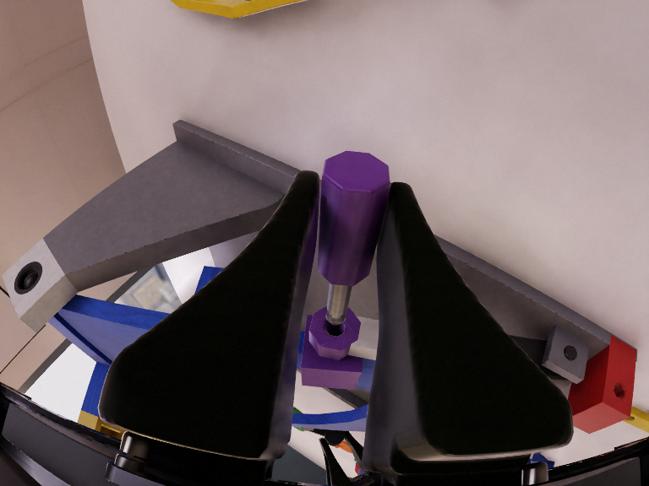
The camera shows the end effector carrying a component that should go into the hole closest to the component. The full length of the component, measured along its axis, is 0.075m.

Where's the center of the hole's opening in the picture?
[335, 326]
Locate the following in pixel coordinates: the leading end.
[335, 320]
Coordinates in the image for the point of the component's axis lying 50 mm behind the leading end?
[347, 239]
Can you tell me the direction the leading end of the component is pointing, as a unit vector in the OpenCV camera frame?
[-0.04, 0.65, 0.76]
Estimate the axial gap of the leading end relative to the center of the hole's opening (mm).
11.8 mm
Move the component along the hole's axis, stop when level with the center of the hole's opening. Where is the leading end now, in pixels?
[333, 333]
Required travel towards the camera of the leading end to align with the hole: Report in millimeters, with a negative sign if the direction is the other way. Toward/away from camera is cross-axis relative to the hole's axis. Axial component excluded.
-3.6
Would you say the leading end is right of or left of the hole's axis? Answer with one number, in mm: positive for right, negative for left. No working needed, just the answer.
-0.5
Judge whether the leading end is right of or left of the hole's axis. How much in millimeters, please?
left, 0.5 mm
